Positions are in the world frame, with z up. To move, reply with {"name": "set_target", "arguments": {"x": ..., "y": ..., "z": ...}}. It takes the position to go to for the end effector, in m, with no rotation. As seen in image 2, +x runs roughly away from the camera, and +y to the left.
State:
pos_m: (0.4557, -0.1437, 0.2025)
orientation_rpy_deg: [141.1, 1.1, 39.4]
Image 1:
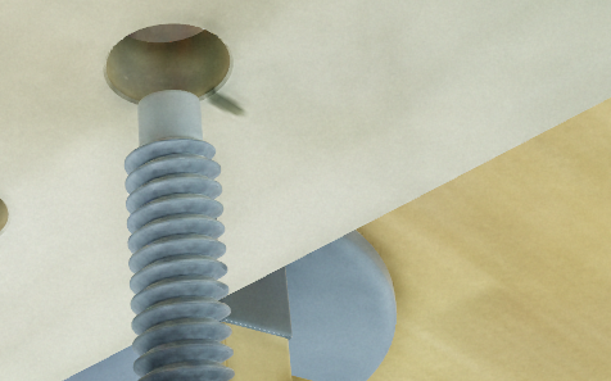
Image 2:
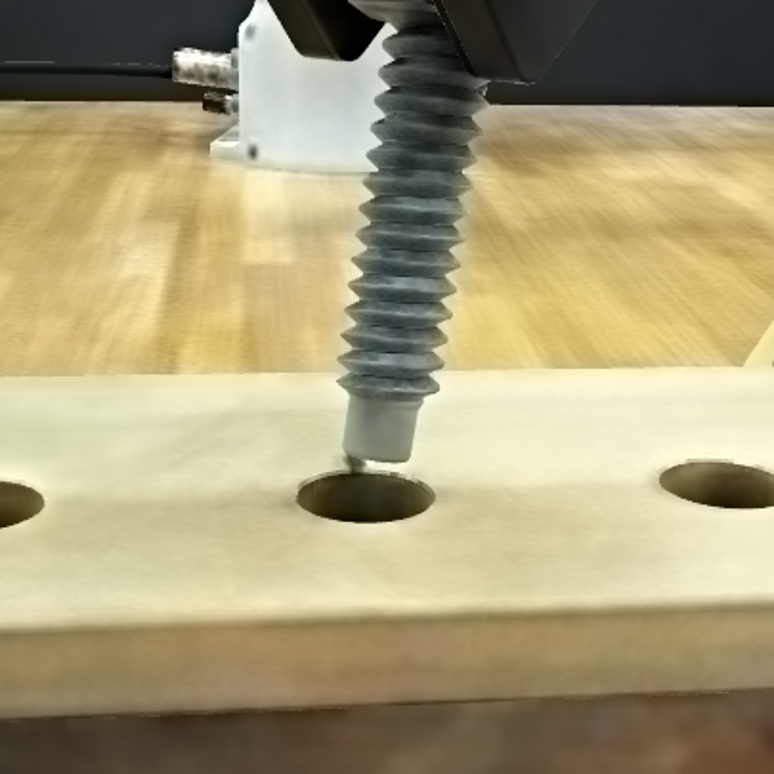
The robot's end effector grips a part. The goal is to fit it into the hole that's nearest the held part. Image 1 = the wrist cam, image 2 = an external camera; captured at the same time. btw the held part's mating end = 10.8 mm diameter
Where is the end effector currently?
(0.4557, -0.1437, 0.2025)

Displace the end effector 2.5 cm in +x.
{"name": "set_target", "arguments": {"x": 0.4807, "y": -0.1437, "z": 0.2025}}

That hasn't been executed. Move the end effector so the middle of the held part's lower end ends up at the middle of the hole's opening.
{"name": "set_target", "arguments": {"x": 0.4544, "y": -0.1425, "z": 0.1988}}
